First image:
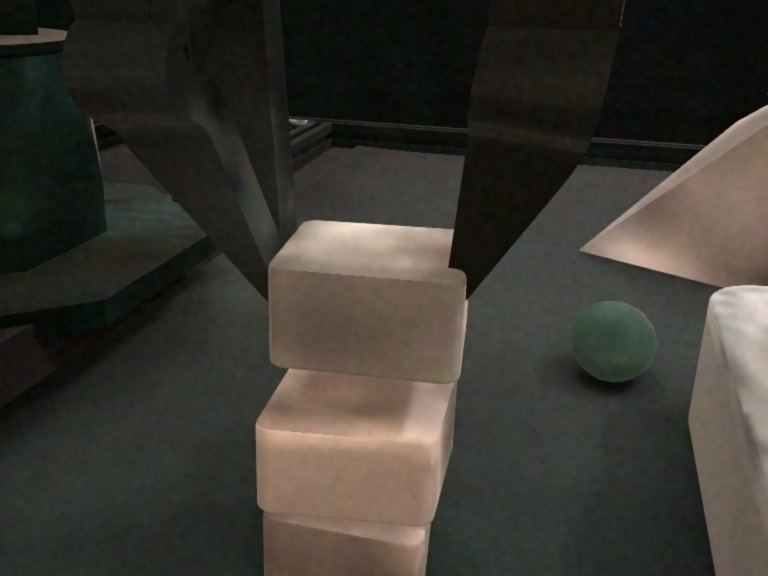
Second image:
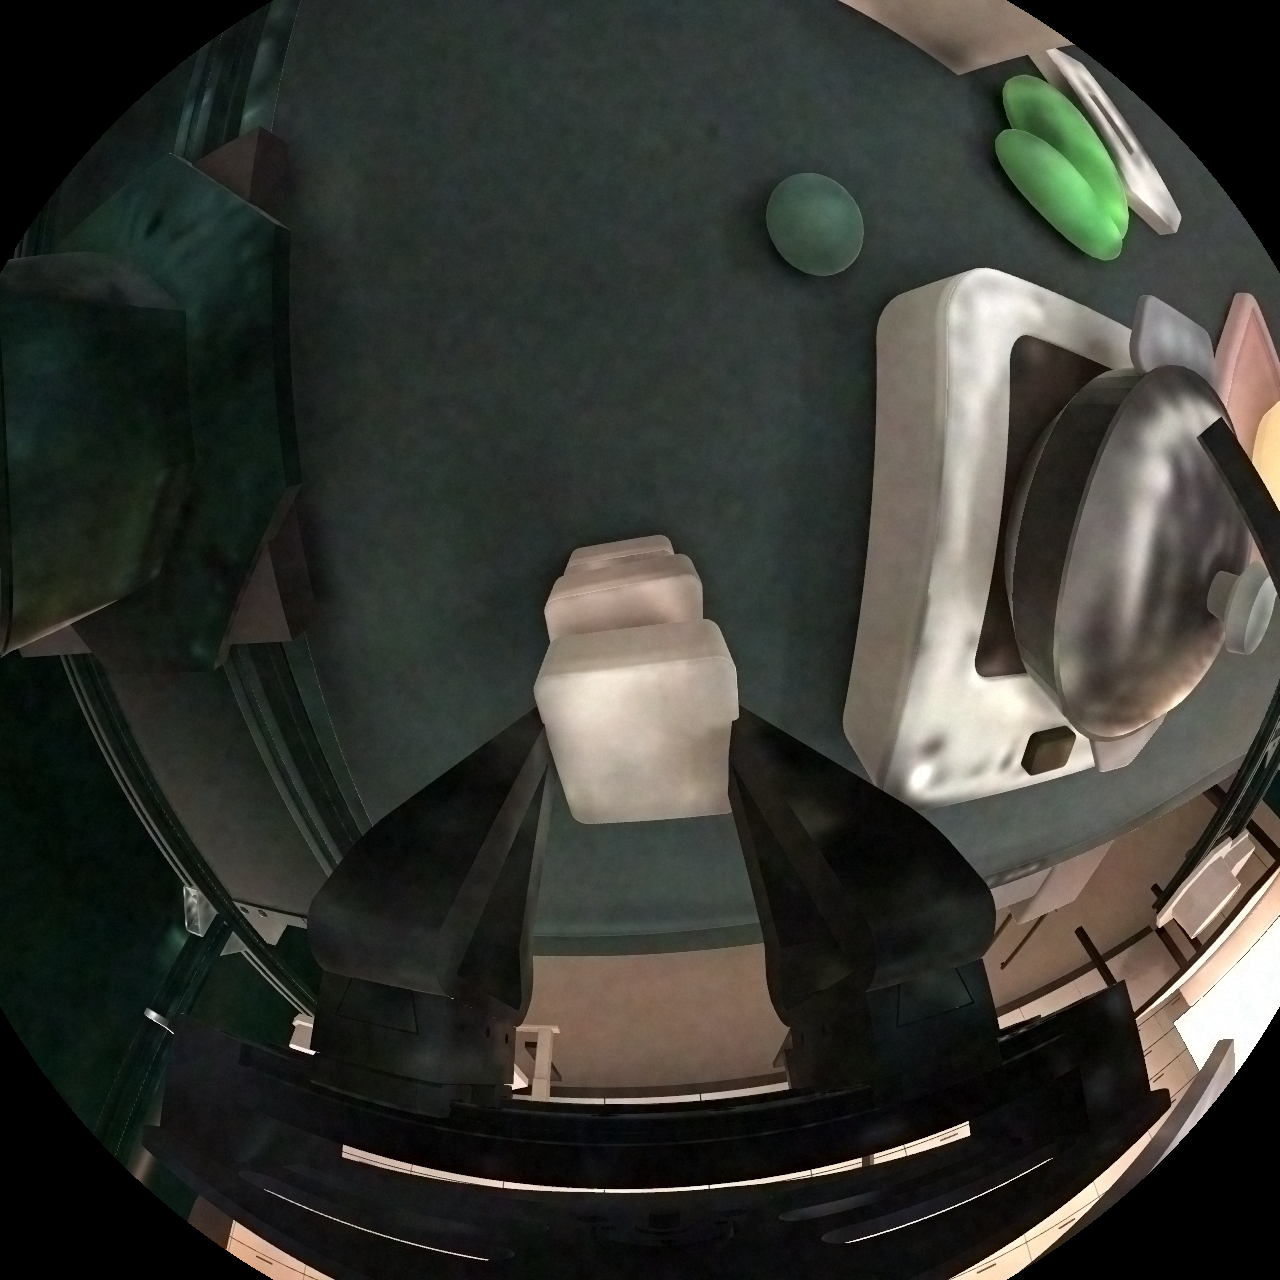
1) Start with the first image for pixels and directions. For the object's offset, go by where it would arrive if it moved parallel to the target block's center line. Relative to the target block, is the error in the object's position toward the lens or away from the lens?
Toward the lens
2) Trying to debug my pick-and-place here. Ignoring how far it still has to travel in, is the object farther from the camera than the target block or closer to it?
Closer
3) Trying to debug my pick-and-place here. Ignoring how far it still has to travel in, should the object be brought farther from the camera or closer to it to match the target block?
Farther
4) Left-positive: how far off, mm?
-1.6 mm
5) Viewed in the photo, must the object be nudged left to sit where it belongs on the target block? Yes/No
Yes
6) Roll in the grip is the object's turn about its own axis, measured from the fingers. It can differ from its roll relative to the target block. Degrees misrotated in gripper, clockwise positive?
-7°
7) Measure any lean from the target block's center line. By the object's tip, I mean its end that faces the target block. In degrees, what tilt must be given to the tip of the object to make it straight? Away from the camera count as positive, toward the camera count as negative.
+2°
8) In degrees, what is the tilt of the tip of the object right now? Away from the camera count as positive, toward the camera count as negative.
-2°
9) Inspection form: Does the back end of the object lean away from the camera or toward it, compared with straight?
The back end leans 2° away from the camera.
